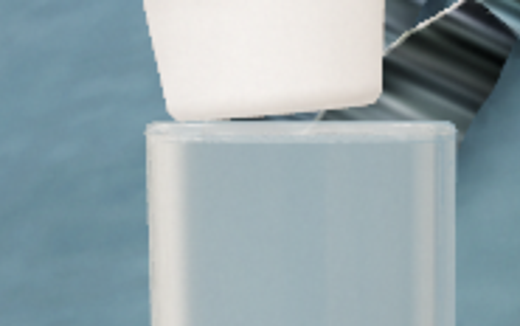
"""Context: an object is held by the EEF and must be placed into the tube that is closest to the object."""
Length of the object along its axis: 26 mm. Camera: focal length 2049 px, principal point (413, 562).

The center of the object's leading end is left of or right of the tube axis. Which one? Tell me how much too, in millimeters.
1.7 mm left

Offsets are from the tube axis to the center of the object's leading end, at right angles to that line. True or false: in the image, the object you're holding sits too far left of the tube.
True

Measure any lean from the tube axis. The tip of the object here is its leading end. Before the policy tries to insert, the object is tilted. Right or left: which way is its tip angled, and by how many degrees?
Right, 5 degrees

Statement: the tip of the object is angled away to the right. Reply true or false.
true

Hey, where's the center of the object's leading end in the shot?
(276, 112)

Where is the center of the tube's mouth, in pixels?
(301, 122)

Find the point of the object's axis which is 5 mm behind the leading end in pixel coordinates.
(269, 39)

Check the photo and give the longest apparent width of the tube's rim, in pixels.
274

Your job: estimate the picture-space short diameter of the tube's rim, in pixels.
5

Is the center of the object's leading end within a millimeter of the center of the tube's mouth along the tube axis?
yes

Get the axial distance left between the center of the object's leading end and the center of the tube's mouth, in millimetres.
0.7

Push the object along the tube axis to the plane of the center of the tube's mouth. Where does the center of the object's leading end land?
(276, 122)

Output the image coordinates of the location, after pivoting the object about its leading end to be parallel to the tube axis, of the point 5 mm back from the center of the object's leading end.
(275, 39)

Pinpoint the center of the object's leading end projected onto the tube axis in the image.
(301, 111)
